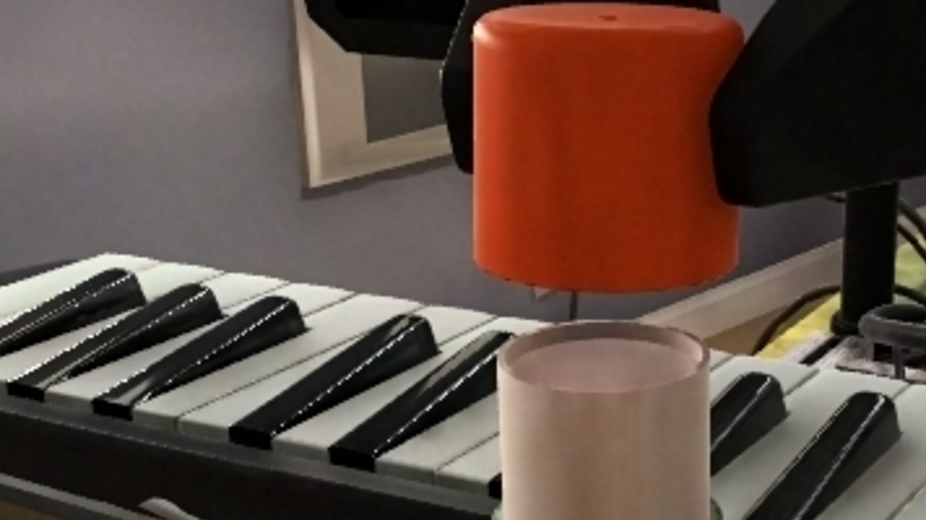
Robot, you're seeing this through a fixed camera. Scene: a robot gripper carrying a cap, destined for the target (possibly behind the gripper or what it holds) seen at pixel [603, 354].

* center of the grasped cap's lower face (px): [606, 259]
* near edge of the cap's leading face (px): [607, 293]
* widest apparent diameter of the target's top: 214 px
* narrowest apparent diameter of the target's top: 73 px
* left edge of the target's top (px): [495, 356]
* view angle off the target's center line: 70°
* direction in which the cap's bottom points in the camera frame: [-0.02, 0.94, 0.35]
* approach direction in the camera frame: [0.01, 0.91, 0.40]
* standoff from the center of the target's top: 14 mm
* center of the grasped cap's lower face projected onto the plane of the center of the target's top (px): [609, 389]
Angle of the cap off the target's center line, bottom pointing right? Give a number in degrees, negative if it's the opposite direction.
-2
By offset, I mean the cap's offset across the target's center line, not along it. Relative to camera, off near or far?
Near
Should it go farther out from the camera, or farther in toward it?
Farther out from the camera, 11 mm.
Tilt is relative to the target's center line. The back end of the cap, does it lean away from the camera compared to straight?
Yes
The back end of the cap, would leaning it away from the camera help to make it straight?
No
